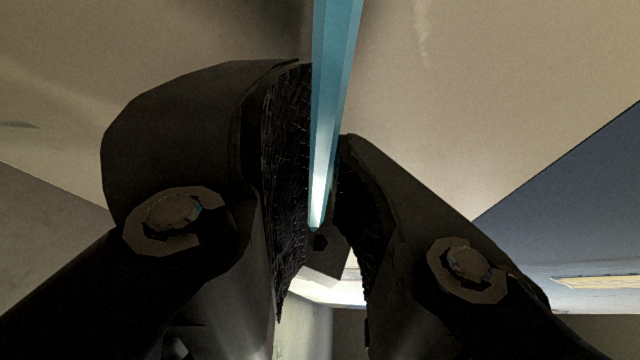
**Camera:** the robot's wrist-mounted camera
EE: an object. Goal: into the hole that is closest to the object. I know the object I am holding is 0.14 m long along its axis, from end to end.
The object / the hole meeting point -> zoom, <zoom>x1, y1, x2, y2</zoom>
<zoom>270, 180, 370, 280</zoom>
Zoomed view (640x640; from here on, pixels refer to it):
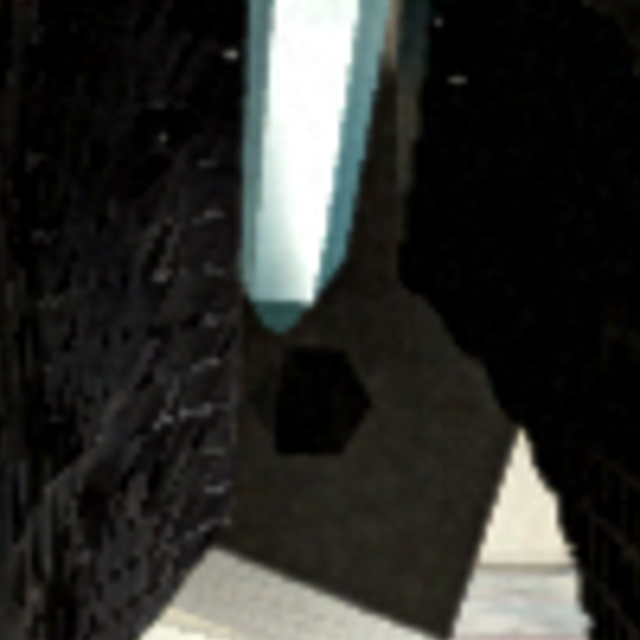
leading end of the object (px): [276, 329]
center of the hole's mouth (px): [310, 400]
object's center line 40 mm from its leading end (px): [306, 58]
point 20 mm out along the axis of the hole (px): [324, 330]
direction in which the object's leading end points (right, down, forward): [-0.06, 0.53, 0.84]
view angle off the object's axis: 21 degrees

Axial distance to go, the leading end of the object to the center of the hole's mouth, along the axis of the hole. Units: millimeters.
Unclear when looking along the axis: about 0 to 10 mm. A side view would settle it.
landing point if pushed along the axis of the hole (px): [275, 338]
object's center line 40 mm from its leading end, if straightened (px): [294, 132]

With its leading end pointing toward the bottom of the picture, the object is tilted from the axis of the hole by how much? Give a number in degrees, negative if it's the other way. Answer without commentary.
+6

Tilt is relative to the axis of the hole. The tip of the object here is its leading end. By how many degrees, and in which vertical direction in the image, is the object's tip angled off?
6° down

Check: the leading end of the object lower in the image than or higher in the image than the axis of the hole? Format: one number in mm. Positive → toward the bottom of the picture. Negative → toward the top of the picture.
-4.7

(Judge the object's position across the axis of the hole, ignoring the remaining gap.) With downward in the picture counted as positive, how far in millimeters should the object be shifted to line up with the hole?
+4.7 mm

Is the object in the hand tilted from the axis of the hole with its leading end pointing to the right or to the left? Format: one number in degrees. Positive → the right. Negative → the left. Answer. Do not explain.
-1
